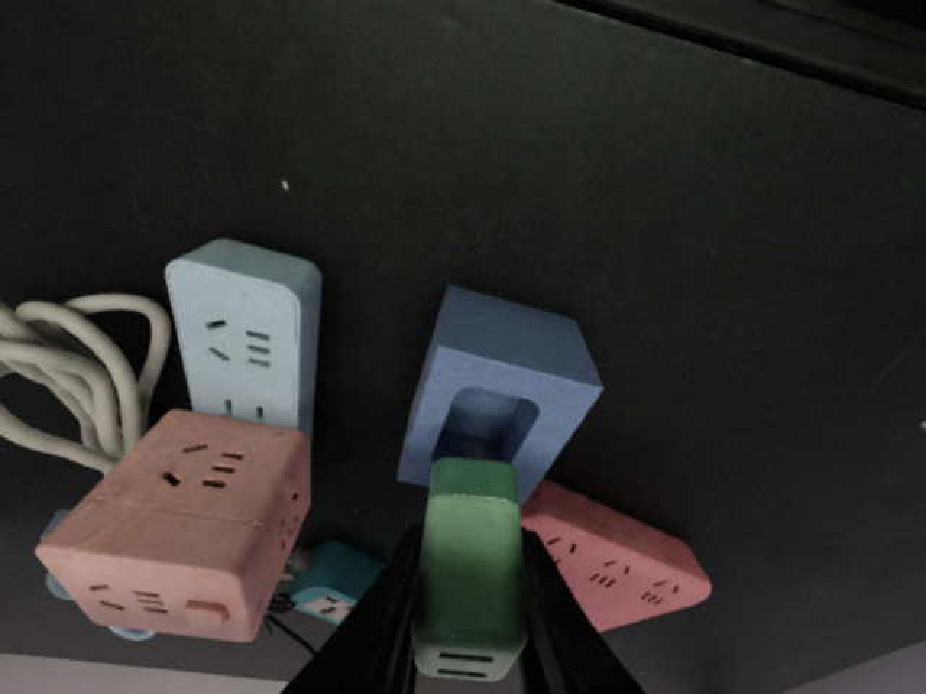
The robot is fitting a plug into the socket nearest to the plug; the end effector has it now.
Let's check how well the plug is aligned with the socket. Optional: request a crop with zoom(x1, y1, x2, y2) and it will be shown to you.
zoom(330, 294, 730, 694)
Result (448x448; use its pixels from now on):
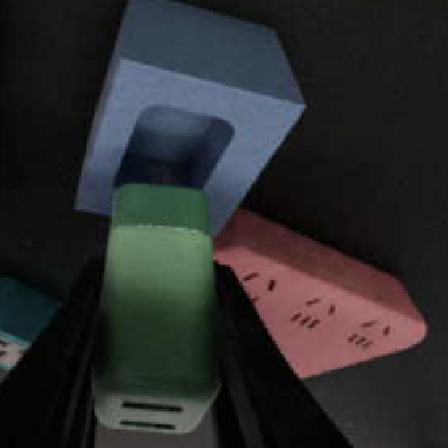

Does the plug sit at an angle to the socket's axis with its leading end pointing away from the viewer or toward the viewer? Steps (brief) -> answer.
If it were straight, the plug would be seen about 51° from end-on
It's seen about 56° from end-on
Its back end leans 56 - 51 = 5° away from the viewer, so its leading end points toward the viewer
Answer: Toward

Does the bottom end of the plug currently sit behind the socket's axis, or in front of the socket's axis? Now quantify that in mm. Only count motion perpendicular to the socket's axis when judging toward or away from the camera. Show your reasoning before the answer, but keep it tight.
Leading end at (160, 177), socket at (170, 160)
Gap along the axis ≈ 2.8 mm
Pushed straight in, it lands at (160, 170)
Its miss has a component of 9.7 px away from the viewer
Scale that way ≈ 2.0 px/mm
Offset = 9.7 / 2.0 = 4.8 mm
Answer: Behind, 4.8 mm

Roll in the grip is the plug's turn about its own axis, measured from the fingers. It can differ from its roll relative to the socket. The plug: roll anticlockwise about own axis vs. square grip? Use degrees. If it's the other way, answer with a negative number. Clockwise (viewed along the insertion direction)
-1

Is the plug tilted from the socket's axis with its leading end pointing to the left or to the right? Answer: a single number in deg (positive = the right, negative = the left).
2

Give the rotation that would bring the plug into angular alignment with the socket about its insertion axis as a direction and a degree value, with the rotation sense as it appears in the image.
clockwise 13 deg

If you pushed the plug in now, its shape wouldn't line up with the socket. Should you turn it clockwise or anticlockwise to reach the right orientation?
Turn it clockwise.

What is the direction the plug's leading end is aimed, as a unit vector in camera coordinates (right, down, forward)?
[0.06, -0.64, 0.77]

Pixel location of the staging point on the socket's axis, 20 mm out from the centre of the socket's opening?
(170, 214)

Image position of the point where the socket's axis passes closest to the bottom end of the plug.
(170, 167)
